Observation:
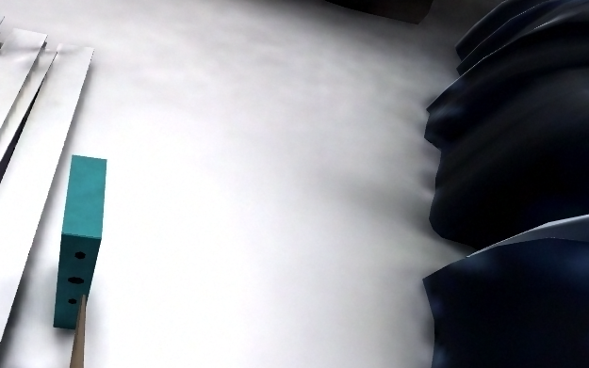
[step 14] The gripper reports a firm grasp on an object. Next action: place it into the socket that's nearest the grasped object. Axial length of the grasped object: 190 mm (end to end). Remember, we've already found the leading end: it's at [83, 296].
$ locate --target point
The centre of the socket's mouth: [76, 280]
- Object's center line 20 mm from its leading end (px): [79, 337]
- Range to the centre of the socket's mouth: 16.1 cm
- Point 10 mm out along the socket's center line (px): [74, 299]
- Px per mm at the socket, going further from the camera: 1.4
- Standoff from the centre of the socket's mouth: 5 mm
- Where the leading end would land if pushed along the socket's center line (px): [84, 286]
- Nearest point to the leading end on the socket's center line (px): [74, 290]
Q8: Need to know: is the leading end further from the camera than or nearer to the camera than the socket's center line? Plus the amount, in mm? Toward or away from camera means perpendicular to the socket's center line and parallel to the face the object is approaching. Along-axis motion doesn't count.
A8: Further, 3 mm
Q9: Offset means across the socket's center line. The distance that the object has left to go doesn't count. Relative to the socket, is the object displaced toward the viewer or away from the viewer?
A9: Away from the viewer
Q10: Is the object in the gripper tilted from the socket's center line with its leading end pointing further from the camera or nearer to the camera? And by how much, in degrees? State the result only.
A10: Nearer, 0.3°
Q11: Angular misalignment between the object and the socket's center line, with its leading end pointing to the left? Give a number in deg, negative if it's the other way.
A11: -0.5
